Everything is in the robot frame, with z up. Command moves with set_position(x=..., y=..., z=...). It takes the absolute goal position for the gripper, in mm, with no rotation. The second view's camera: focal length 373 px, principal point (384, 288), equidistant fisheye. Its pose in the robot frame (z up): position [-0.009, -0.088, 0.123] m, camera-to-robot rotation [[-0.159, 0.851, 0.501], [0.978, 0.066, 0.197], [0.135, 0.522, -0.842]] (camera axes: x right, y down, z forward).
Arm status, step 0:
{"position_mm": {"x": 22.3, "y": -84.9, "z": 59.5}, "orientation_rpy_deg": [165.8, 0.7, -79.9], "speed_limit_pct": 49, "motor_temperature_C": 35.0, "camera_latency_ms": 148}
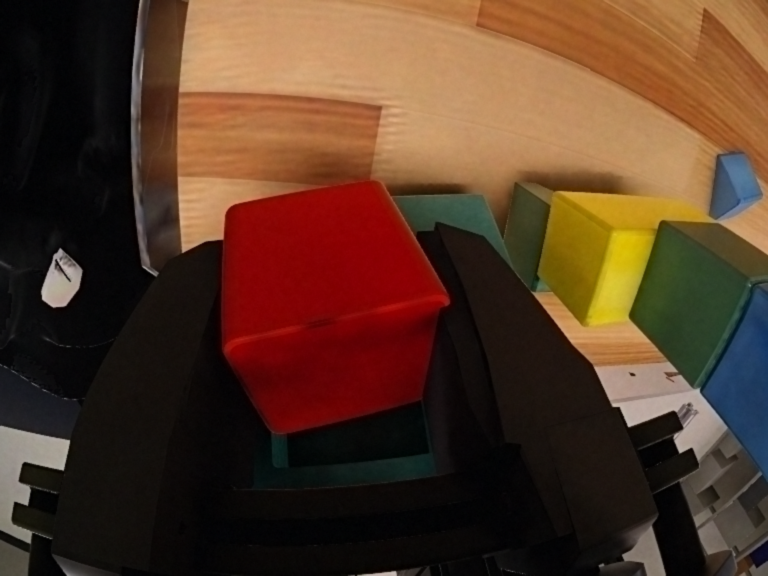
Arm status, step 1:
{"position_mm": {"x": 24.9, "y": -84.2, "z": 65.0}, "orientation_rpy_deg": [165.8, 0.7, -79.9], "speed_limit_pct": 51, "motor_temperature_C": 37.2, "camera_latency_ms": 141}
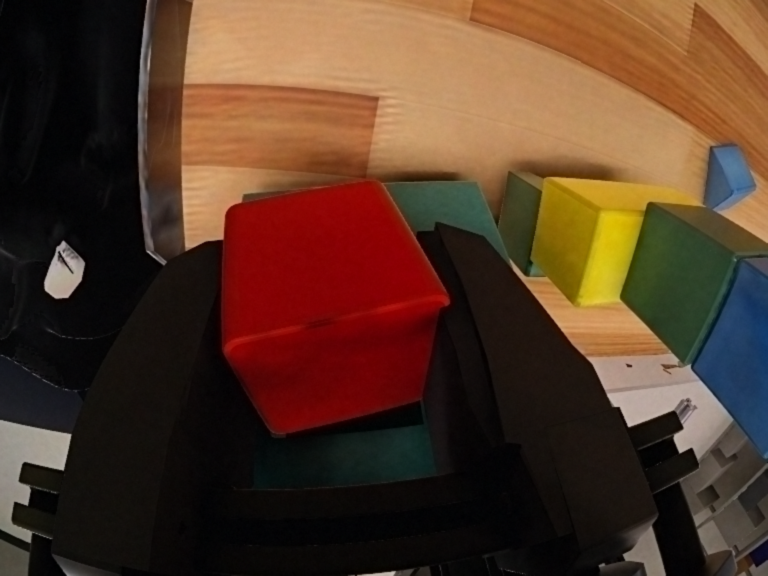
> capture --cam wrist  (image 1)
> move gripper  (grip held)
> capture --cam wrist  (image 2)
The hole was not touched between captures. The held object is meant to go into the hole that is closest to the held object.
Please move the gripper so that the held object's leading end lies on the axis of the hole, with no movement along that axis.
set_position(x=23.5, y=-81.7, z=63.1)

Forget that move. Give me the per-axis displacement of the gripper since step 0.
{"x": 2.6, "y": 0.7, "z": 5.5}

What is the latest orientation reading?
[165.8, 0.7, -79.9]
